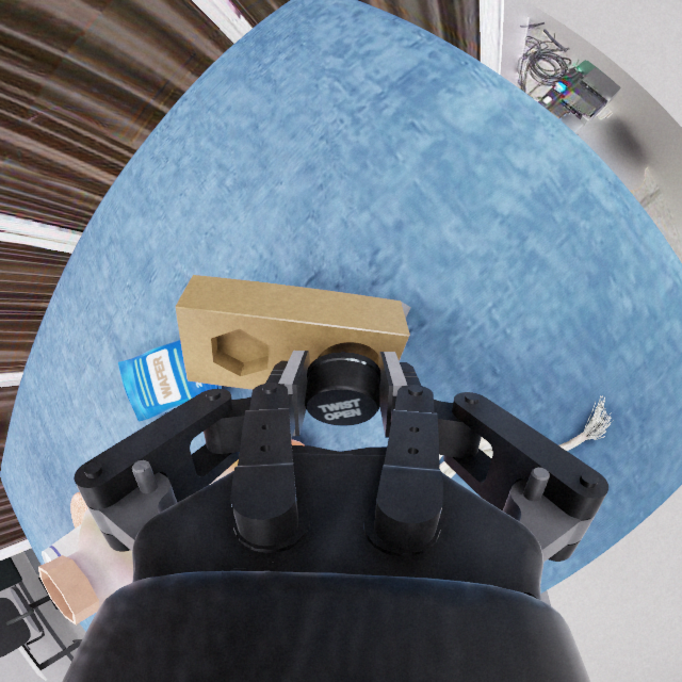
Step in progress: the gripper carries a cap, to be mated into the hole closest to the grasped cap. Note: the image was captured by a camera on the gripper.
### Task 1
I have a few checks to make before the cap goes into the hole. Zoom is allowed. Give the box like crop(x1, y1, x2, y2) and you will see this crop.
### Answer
crop(270, 240, 470, 440)
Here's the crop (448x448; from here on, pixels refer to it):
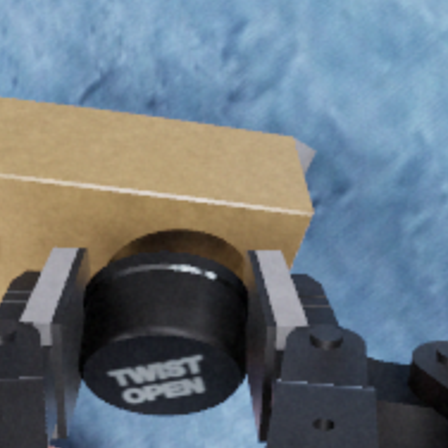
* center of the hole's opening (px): (176, 284)
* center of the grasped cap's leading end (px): (166, 305)
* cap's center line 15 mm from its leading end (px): (164, 370)
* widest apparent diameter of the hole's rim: 147 px
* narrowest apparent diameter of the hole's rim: 102 px
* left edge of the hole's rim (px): (102, 288)
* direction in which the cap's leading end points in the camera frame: [0.03, -0.74, 0.67]
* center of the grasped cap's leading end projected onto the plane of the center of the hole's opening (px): (163, 238)

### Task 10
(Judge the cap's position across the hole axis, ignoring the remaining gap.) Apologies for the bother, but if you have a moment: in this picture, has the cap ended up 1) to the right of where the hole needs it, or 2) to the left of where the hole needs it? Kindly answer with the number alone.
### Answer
2

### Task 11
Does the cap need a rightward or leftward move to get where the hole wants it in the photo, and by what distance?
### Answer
Rightward, 2.4 mm

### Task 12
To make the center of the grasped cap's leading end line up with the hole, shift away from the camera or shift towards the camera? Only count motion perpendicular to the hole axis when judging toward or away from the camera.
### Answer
away

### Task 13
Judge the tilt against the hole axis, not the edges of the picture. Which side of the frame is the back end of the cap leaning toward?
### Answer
Left

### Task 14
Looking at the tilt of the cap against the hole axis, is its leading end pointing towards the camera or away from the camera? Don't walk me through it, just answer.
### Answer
towards
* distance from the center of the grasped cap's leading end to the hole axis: 14.5 mm
